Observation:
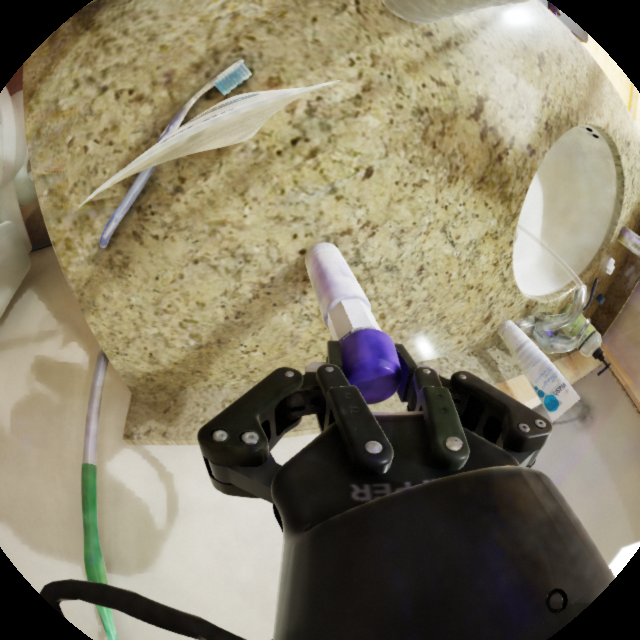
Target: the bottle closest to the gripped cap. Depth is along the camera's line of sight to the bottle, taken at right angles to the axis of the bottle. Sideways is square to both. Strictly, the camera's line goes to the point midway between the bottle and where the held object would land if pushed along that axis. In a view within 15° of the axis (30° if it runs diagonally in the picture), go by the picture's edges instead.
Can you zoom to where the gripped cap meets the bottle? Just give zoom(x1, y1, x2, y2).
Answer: zoom(310, 300, 410, 400)
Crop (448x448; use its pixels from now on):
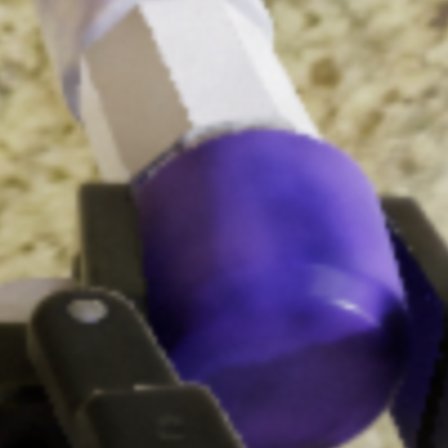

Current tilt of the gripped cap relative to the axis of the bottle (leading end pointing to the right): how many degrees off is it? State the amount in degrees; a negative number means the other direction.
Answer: 9

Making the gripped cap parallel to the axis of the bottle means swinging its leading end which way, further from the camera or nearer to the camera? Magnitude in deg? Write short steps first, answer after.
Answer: If it were straight, the gripped cap would be seen about 53° from end-on
It's seen about 43° from end-on
Its rear end leans 53 - 43 = 10° nearer to the camera, so its leading end points further from the camera
Answer: nearer, 10°

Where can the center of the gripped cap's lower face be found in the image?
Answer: (250, 225)

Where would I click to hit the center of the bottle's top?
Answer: (224, 194)

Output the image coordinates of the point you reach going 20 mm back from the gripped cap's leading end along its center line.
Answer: (268, 330)

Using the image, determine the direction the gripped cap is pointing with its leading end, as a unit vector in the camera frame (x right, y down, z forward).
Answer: [0.01, -0.58, 0.81]

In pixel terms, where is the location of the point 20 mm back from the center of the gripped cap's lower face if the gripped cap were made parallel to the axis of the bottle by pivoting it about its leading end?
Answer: (299, 338)

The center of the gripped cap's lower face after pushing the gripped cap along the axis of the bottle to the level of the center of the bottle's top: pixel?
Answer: (235, 193)
